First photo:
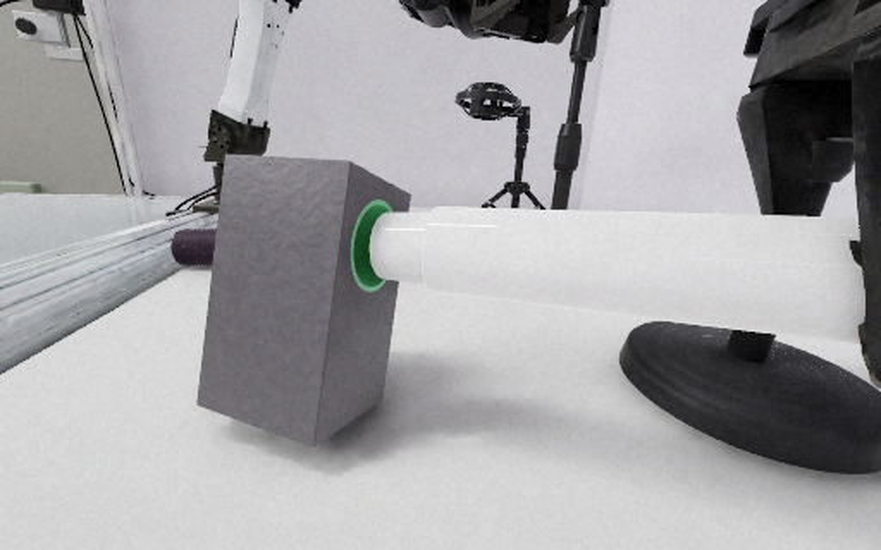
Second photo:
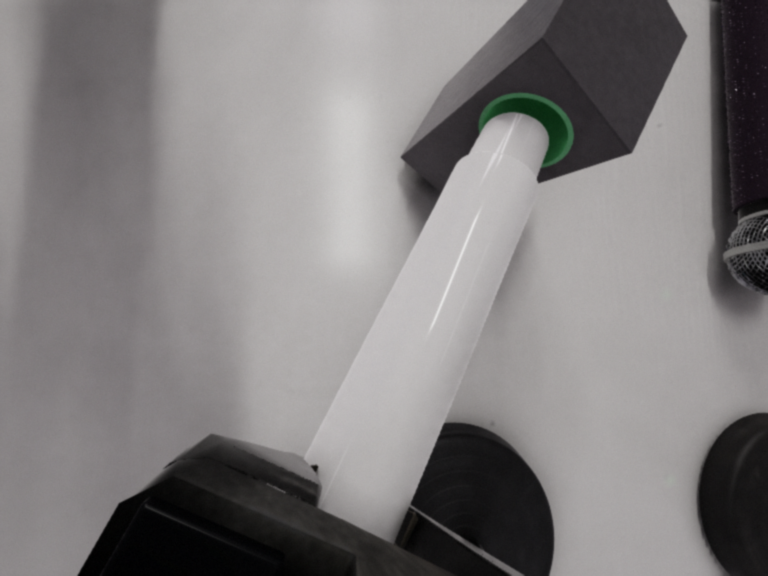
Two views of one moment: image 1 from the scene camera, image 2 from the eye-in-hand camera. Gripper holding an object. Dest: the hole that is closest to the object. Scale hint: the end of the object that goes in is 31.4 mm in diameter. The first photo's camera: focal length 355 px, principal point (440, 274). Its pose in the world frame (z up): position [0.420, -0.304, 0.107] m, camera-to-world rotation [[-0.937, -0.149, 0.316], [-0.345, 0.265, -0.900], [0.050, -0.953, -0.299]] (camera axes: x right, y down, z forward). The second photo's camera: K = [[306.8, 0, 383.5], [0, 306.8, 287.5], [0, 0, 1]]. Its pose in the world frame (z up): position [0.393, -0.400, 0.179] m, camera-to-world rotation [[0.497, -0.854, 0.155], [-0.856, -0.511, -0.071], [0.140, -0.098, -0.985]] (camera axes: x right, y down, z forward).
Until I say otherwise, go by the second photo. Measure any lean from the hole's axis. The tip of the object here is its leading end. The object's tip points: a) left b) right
a
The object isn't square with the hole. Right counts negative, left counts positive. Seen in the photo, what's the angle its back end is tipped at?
-3.4°
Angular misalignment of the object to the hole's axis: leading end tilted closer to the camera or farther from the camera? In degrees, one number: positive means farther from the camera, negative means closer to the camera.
+1.9
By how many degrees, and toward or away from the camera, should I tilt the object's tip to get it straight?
1.9 degrees, toward the camera.
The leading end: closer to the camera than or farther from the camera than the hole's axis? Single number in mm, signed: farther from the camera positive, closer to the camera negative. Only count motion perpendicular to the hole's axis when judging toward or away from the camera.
-2
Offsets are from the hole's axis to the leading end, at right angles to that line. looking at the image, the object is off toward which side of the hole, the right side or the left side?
the left side
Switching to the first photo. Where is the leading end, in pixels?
(384, 245)
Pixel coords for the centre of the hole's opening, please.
(376, 246)
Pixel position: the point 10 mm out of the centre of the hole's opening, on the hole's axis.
(399, 249)
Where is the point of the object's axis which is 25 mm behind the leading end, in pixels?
(446, 250)
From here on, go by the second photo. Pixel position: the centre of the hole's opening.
(522, 135)
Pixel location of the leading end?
(514, 138)
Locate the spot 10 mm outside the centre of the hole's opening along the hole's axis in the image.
(511, 155)
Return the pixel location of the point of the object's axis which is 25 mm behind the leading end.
(489, 191)
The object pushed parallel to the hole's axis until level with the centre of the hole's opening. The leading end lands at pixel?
(519, 130)
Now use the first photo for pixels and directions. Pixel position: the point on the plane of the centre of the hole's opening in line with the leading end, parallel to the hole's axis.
(373, 244)
